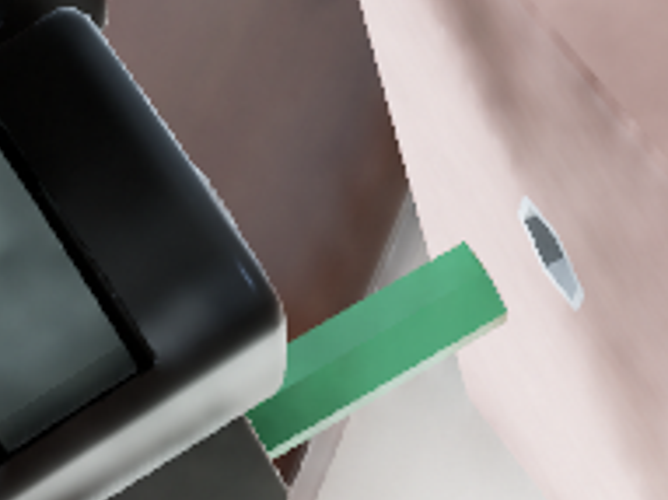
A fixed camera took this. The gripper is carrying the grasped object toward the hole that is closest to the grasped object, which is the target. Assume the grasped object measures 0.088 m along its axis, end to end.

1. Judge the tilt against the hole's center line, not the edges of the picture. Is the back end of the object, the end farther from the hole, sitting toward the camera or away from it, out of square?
Away from it
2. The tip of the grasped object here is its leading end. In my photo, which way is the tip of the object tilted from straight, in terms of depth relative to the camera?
Toward the camera
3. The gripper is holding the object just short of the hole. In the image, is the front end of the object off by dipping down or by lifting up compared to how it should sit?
up
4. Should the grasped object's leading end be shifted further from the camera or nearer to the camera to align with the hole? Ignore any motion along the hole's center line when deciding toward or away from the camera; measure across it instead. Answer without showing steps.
further
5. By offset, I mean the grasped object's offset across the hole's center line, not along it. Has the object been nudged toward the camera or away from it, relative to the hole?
Toward it
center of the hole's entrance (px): (550, 253)
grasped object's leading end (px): (488, 280)
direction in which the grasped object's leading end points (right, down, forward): [0.86, -0.50, 0.11]
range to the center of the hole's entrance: 39.5 cm
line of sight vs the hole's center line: 77°
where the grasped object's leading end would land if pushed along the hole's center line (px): (552, 245)
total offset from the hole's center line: 2 mm
